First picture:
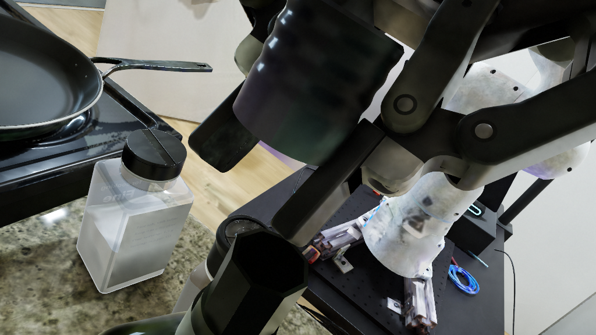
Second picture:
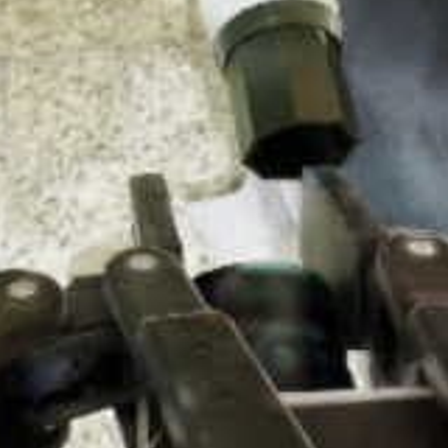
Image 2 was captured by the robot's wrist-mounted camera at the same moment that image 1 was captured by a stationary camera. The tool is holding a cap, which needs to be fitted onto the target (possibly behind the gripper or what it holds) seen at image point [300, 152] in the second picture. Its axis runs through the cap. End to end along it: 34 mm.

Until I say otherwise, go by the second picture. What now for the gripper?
Tilt the cap's tail end 8 deg to the far side, pivoting on its leading end. Shift the cap 15.9 mm right and 6.0 mm to the far side. Then push it straight on.
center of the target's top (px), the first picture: (271, 259)
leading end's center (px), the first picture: (284, 131)
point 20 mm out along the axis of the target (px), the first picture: (300, 212)
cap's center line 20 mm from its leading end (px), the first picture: (322, 66)
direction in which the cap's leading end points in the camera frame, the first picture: [-0.49, 0.79, 0.37]
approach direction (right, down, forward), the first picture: [-0.43, 0.76, 0.49]
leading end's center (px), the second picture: (249, 304)
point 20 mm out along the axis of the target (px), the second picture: (319, 234)
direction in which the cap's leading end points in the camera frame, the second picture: [-0.04, -0.76, 0.65]
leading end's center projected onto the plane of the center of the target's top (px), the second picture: (224, 152)
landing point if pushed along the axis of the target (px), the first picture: (239, 219)
